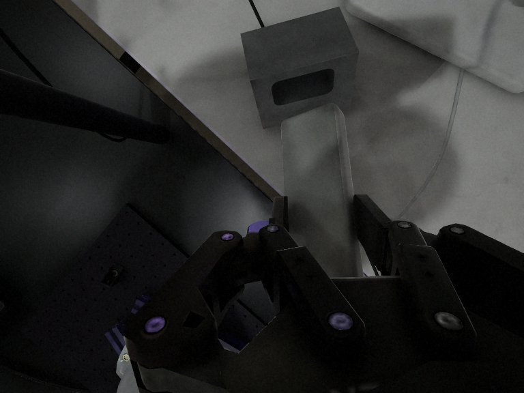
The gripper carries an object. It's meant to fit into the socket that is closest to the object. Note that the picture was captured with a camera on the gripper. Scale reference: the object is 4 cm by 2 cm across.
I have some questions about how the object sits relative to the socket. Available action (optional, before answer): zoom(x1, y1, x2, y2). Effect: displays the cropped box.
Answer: zoom(130, 60, 430, 360)
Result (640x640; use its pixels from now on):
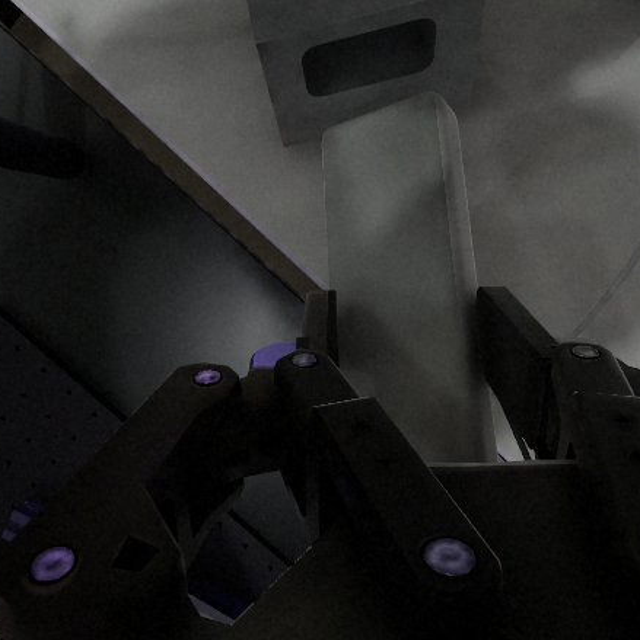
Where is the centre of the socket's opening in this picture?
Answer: [369, 59]
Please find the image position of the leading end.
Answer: [386, 118]
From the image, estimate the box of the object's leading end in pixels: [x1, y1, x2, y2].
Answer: [321, 84, 454, 148]
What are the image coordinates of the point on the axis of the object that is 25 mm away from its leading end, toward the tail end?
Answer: [392, 192]
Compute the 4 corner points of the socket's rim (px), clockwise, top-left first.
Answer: [299, 49], [437, 14], [433, 68], [308, 100]
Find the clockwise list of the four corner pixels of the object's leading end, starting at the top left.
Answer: [321, 126], [433, 84], [454, 111], [347, 148]
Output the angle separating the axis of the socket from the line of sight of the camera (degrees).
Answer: 48
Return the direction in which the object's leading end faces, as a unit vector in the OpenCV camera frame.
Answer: [-0.03, -0.96, 0.28]
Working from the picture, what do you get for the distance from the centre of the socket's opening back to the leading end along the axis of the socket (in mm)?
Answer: 25.1
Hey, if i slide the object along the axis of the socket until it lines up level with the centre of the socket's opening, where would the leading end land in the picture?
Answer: [368, 59]
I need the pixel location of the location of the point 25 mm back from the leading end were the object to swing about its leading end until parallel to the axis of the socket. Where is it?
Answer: [406, 185]
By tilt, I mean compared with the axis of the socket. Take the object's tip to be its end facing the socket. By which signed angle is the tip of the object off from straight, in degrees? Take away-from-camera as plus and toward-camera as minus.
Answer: -5°
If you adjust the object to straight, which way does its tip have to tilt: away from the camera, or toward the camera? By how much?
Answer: Away from the camera, 5 degrees
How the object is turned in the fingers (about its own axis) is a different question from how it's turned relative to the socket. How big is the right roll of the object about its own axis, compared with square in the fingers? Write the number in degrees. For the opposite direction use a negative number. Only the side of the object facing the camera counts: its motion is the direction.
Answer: -33
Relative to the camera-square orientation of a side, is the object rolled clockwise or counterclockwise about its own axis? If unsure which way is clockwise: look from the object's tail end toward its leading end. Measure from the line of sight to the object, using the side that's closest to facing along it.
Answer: counterclockwise
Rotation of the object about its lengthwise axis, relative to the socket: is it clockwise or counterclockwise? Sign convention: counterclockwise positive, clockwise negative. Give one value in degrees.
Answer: 26
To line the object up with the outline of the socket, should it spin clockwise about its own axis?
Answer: yes
